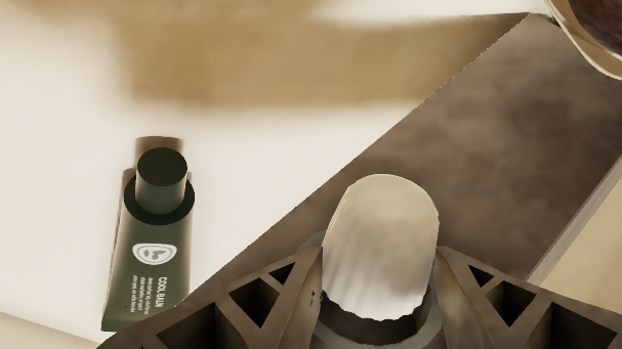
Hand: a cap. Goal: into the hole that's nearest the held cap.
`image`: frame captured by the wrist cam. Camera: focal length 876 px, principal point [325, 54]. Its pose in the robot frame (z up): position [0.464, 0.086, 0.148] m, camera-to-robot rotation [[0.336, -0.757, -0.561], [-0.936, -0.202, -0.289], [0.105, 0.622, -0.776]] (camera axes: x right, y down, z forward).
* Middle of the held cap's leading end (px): [370, 276]
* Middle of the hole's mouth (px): [367, 287]
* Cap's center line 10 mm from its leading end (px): [387, 221]
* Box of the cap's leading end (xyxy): [315, 236, 425, 320]
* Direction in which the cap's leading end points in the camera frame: [-0.19, 0.84, 0.51]
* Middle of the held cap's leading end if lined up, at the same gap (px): [372, 273]
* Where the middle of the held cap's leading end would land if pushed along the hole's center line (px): [365, 290]

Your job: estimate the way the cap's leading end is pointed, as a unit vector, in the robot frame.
[-0.98, -0.14, 0.11]

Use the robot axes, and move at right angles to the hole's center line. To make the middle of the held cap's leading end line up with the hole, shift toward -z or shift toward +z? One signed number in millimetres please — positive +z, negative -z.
0

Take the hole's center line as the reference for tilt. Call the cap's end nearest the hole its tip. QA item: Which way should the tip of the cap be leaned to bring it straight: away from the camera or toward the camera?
The tip should be leaned 6° away from the camera.

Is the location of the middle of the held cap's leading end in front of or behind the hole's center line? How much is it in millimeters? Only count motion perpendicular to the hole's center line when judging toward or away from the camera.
In front, 1 mm

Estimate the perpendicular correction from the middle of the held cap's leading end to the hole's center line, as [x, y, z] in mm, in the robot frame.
[0.0, -0.3, -0.4]
